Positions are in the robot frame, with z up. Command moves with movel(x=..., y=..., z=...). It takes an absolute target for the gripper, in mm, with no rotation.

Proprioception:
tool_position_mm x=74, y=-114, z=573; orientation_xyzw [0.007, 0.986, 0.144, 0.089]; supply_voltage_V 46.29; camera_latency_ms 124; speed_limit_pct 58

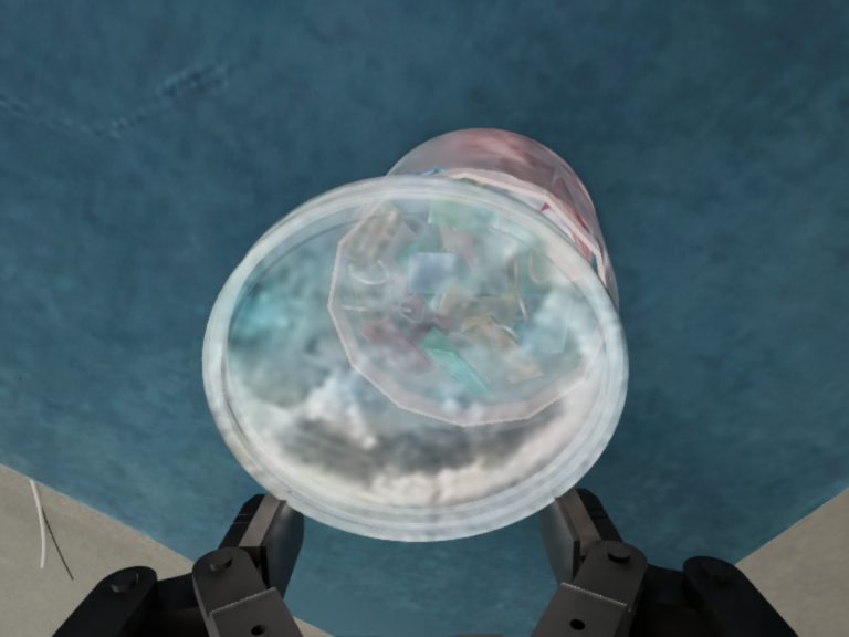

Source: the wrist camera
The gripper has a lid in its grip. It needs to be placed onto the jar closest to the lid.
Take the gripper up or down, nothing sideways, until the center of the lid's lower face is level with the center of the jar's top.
movel(x=74, y=-114, z=530)

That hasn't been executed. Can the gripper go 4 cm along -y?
movel(x=74, y=-154, z=573)
